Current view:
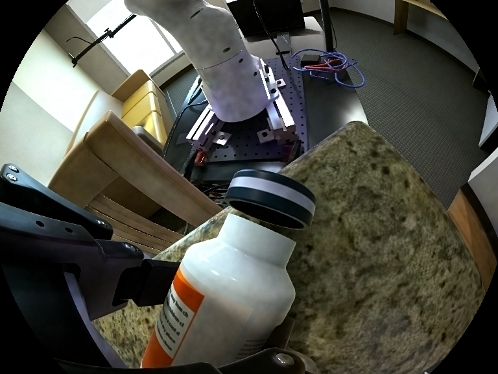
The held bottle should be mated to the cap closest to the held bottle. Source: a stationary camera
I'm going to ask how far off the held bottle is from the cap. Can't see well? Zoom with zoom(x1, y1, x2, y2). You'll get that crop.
zoom(120, 74, 420, 374)
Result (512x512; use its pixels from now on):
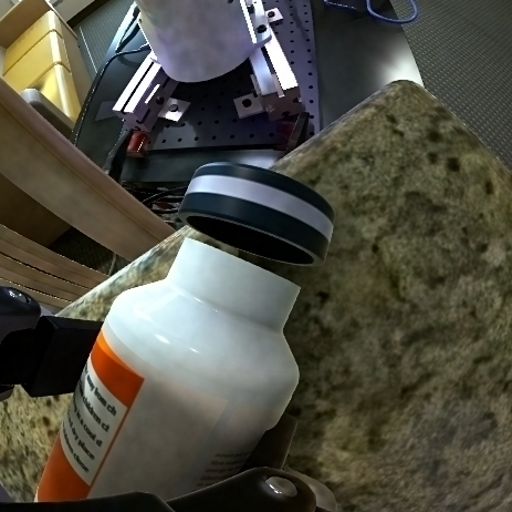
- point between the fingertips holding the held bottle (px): [193, 398]
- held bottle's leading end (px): [242, 264]
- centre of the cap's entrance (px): [249, 242]
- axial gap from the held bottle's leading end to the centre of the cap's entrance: 6.0 mm

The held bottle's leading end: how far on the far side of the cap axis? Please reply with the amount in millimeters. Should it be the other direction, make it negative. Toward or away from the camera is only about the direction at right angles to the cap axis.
-1.1
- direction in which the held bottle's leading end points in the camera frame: [0.41, -0.88, 0.24]
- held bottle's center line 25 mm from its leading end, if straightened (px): [208, 356]
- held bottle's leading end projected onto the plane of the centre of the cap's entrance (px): [250, 242]

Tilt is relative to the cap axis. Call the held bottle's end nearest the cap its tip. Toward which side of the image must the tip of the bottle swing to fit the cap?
Left

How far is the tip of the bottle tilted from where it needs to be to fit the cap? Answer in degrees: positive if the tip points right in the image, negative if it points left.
+5°

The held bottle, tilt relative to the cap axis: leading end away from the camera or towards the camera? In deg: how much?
2° towards

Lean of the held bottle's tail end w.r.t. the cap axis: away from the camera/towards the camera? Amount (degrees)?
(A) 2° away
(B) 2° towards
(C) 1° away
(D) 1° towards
A
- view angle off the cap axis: 81°
